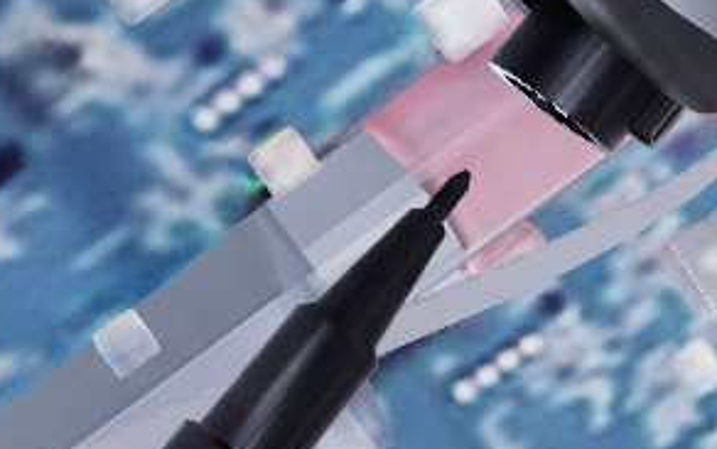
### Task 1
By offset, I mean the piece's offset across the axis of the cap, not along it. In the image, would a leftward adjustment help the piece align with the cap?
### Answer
No

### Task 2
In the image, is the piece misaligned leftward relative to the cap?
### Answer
Yes

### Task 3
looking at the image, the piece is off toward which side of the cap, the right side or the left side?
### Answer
the left side

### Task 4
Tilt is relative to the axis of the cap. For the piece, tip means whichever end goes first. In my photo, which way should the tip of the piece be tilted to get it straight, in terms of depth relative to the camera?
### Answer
Toward the camera
